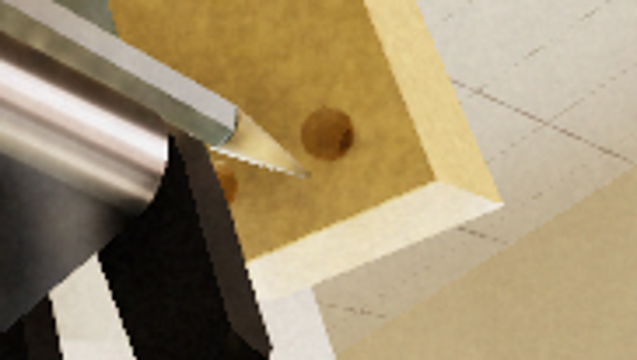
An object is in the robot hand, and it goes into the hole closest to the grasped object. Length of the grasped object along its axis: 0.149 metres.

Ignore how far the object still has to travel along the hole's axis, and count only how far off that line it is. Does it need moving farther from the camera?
Yes.
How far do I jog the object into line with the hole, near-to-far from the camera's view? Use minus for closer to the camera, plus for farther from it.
+1.8 mm
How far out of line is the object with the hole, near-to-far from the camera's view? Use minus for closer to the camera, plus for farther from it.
-1.8 mm
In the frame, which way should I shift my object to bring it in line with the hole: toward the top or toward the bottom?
top
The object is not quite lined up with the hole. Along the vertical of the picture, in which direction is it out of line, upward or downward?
Downward
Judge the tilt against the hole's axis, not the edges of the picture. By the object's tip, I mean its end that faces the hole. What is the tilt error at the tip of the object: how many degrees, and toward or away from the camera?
23° toward the camera
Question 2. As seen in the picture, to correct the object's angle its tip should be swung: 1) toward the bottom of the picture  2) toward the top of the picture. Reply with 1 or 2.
2
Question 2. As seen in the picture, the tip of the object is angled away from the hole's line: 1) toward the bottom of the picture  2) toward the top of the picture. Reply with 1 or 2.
1
